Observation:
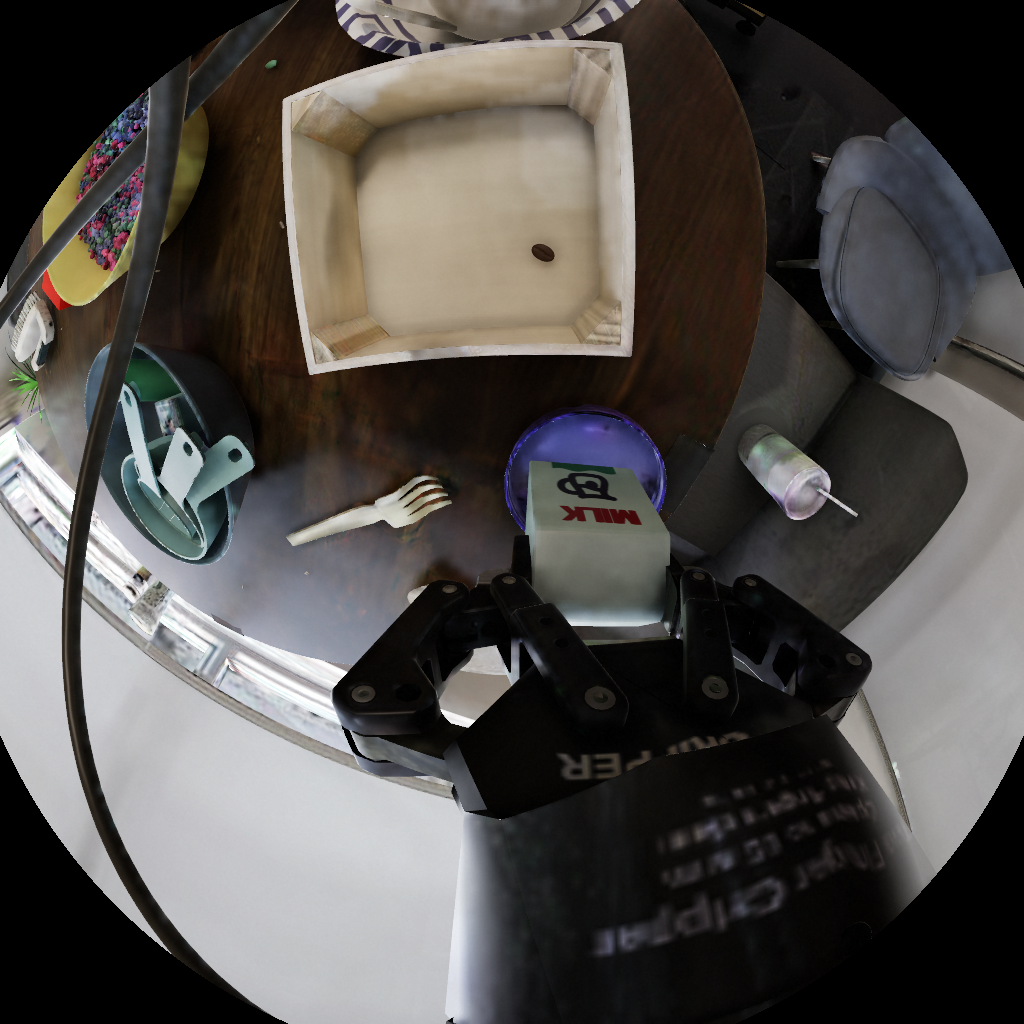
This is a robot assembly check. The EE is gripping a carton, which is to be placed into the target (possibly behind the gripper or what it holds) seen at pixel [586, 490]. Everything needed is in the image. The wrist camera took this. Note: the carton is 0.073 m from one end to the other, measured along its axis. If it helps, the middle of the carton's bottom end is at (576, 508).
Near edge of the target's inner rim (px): (576, 414)
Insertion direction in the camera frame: [0.09, -0.56, 0.82]
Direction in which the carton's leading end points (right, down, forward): [0.03, -0.54, 0.84]
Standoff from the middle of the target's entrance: 25.7 mm
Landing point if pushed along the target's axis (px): (574, 482)
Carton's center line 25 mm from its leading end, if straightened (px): (579, 538)
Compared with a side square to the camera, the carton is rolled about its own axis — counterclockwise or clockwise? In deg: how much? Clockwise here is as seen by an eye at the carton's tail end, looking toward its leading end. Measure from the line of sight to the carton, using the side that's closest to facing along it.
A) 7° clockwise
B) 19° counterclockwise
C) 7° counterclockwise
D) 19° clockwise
D
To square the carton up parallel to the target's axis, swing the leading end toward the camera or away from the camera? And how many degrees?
1° toward
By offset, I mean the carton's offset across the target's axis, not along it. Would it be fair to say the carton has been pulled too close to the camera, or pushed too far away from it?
pulled
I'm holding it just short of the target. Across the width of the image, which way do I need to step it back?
To the right.
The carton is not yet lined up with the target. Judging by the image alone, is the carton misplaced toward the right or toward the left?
Toward the left
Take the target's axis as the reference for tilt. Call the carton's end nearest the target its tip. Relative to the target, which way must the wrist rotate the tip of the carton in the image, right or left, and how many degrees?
Right, 4 degrees
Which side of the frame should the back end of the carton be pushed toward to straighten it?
Left
